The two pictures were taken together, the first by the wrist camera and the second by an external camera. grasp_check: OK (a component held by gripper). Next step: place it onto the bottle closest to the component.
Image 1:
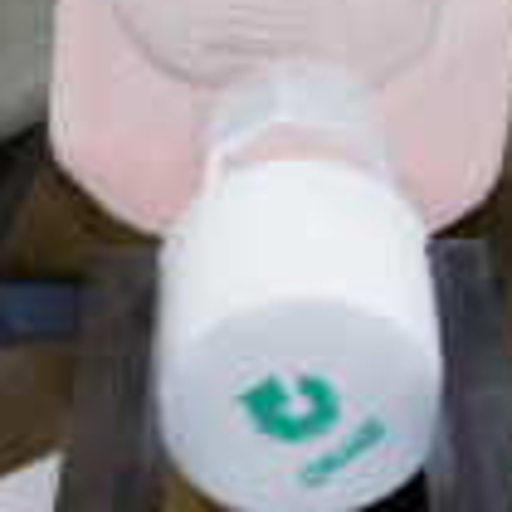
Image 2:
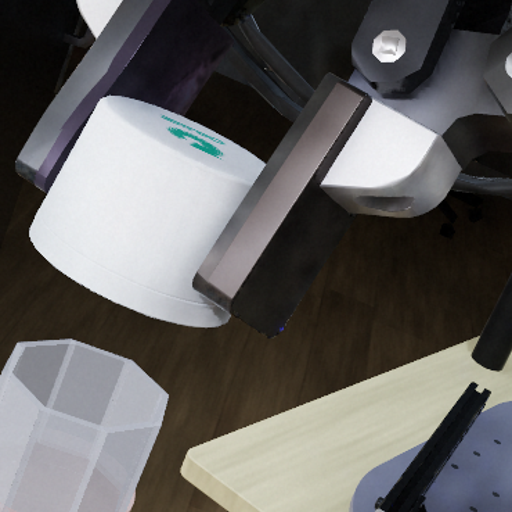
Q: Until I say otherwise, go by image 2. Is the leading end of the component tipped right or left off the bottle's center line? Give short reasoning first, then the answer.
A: Leading end at (131, 274)
20 mm back along its center line: (185, 159)
If it were straight, that would be at (176, 159)
The difference has a component of 9.2 px right
At about 6.84 px/mm, that's 9.2 / 6.84 = 1.3 mm
Its tail end leans asin(1.3 / 20) = 4° that way, so its leading end points left
Answer: left

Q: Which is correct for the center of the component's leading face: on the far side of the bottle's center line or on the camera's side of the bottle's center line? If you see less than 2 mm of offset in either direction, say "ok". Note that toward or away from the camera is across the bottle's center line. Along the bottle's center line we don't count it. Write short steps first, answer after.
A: Image 2: leading end at (131, 274), bottle at (88, 383)
Image 1: leading end at (296, 276), bottle at (296, 203)
Let g be the gap along the axis, d the offset away from image 2's camera, and s the offset to the right in image 2
s ≈ 0.3 mm
In image 2 it looks 17.9 mm out along the axis: 0.88 g + 0.48 d = 17.9
In image 1 it looks 8.6 mm out along the axis: 0.42 g + 0.78 d + 0.47 s = 8.6
Solving: g = 20.4 mm, d = -0.2 mm
Answer: ok

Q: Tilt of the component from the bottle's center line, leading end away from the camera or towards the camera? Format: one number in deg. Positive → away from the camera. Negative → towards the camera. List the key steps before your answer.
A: Leading end at (131, 274)
20 mm back along its center line: (185, 159)
If it were straight, that would be at (176, 159)
The difference has a component of 4.6 px away from the camera
At about 2.05 px/mm, that's 4.6 / 2.05 = 2.2 mm
Its tail end leans asin(2.2 / 20) = 6° that way, so its leading end points towards the camera
Answer: -6
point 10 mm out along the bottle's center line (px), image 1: (297, 236)
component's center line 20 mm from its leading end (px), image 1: (301, 392)
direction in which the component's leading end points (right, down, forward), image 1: [-0.06, -0.38, 0.92]
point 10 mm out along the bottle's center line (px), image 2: (108, 330)
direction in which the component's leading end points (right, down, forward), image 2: [-0.46, 0.86, 0.21]
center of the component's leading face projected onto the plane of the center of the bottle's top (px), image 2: (89, 384)
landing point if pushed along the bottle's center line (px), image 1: (294, 204)
